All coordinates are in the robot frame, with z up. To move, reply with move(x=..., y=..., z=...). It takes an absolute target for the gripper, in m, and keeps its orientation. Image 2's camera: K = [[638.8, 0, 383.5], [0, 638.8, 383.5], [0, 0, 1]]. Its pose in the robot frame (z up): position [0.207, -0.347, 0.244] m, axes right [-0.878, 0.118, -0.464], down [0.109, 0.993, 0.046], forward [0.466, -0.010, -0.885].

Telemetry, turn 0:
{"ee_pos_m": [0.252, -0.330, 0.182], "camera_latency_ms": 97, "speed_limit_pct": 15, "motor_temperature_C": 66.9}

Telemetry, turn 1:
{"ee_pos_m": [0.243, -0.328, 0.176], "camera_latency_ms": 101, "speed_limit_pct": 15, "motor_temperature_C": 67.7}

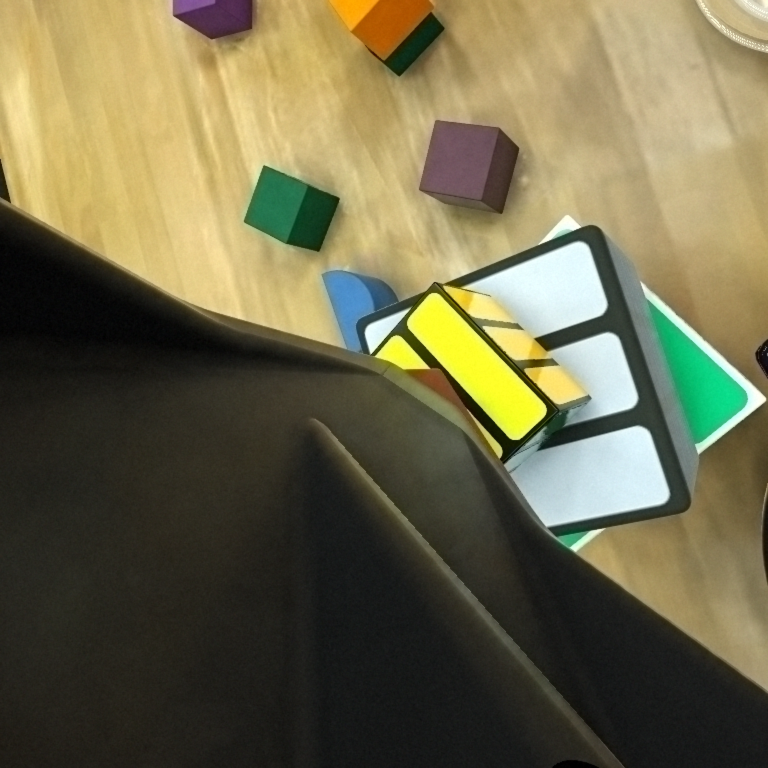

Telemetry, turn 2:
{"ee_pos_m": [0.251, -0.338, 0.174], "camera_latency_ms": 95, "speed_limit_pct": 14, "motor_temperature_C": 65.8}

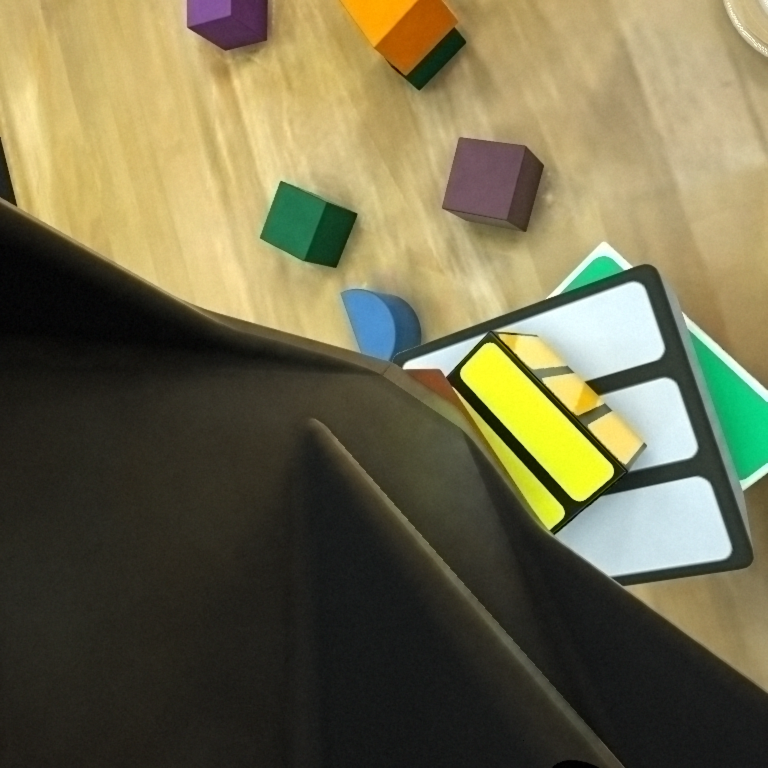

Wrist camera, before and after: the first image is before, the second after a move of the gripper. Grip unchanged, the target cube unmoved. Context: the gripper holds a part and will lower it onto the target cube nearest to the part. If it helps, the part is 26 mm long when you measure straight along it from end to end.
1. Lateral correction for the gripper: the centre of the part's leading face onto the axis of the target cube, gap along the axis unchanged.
move(x=0.243, y=-0.340, z=0.174)

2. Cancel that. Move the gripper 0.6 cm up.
move(x=0.251, y=-0.338, z=0.180)

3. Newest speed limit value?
14%

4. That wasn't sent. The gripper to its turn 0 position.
move(x=0.252, y=-0.330, z=0.182)
